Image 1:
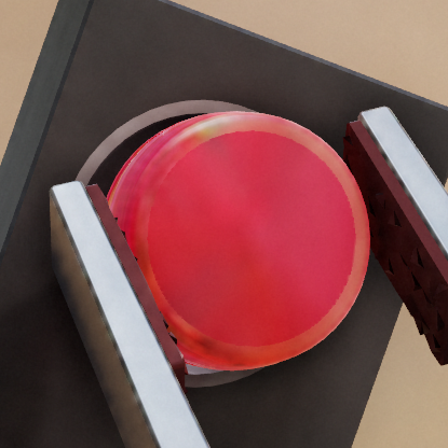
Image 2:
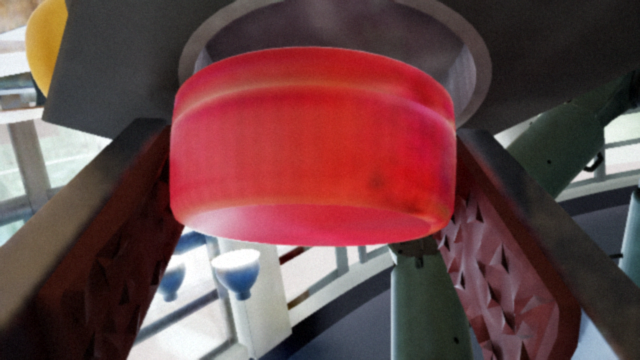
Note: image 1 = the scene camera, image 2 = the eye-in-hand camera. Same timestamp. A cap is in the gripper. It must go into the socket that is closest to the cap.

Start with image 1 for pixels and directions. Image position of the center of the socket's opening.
[199, 244]

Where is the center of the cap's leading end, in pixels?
[223, 242]

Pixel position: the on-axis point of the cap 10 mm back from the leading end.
[239, 240]

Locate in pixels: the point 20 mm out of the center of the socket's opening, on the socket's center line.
[236, 257]

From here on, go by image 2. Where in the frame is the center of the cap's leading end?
[314, 119]

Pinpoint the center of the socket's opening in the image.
[333, 99]

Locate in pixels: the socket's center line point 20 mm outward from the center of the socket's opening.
[333, 220]

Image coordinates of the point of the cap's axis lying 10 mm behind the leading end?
[313, 181]

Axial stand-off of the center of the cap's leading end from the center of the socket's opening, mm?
3.6 mm

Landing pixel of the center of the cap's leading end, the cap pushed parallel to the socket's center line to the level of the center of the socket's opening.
[314, 99]

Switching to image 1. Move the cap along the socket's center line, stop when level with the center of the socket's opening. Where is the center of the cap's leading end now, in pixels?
[216, 239]

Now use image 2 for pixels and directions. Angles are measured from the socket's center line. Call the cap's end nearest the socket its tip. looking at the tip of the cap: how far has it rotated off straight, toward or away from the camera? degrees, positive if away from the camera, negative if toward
-8°

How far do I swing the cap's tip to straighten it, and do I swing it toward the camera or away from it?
8°, away from the camera

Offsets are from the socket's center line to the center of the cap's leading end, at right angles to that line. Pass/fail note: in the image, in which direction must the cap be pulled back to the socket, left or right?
Right

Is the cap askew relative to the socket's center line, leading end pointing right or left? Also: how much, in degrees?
0°

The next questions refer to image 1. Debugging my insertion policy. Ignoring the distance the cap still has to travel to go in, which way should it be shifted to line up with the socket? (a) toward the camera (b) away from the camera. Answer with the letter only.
a

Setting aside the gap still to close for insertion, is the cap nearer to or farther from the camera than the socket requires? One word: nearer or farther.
farther
